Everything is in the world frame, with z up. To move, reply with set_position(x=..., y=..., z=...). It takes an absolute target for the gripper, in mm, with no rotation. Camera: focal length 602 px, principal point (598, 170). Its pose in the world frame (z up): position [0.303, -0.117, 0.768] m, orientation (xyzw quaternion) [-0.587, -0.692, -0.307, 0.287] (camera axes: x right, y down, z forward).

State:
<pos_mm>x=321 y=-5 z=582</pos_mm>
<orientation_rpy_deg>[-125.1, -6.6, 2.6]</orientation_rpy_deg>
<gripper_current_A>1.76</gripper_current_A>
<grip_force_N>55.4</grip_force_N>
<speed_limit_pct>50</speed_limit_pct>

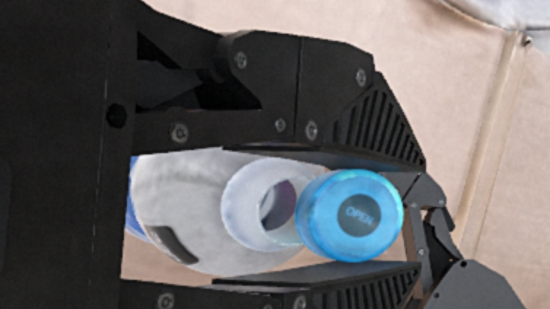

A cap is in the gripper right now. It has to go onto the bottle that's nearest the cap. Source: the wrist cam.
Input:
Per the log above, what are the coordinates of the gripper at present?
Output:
x=321 y=-5 z=582

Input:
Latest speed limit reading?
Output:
50%
